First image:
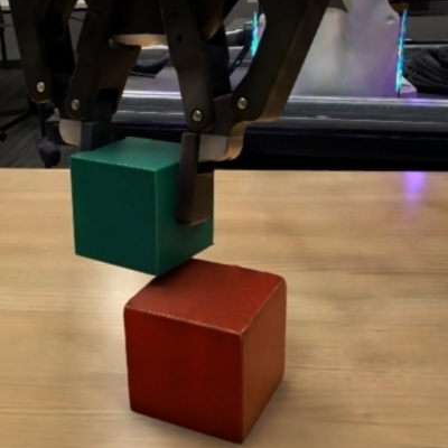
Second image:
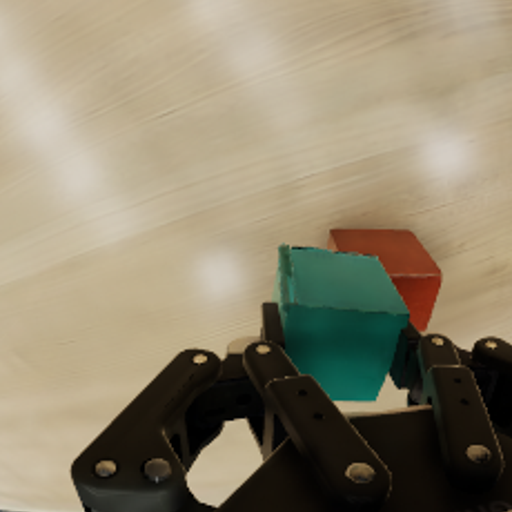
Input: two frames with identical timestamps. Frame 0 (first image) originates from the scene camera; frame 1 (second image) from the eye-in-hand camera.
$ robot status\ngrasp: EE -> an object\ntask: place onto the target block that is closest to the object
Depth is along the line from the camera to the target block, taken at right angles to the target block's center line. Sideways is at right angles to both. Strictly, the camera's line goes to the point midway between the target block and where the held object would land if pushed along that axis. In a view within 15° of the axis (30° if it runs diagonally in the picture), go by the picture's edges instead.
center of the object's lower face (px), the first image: (145, 250)
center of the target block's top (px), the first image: (207, 289)
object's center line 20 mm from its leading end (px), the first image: (145, 207)
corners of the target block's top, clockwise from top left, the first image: (121, 304), (178, 253), (288, 274), (242, 333)
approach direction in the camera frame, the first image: [0.04, 0.93, 0.37]
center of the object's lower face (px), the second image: (320, 293)
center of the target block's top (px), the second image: (388, 316)
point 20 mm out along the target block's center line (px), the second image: (399, 343)
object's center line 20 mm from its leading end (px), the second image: (327, 318)
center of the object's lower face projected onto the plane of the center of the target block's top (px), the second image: (319, 289)
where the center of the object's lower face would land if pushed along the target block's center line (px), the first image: (146, 256)

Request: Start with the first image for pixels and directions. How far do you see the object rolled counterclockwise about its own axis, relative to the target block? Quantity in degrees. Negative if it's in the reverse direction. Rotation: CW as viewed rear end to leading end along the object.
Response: -6

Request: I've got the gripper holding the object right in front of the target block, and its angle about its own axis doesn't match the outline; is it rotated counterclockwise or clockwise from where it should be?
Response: It's rotated 6° clockwise from where it should be.

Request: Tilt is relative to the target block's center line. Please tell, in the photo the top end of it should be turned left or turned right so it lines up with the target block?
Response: left

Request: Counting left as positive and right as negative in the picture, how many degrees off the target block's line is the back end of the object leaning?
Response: -2°

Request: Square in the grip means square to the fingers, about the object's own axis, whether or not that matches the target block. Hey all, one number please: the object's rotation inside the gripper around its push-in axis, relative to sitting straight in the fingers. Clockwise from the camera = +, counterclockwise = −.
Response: 6°

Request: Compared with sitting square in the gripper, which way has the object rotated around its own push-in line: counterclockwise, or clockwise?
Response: It has rotated clockwise, by 6 degrees.

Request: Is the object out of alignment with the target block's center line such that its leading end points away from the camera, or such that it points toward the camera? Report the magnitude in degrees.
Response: toward, 4°

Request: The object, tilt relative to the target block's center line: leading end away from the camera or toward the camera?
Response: toward

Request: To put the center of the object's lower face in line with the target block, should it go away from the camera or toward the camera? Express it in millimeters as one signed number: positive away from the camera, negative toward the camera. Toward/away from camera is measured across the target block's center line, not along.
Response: -32.5

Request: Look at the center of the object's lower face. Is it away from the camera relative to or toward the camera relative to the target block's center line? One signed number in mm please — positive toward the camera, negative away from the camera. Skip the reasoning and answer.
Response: -32.5
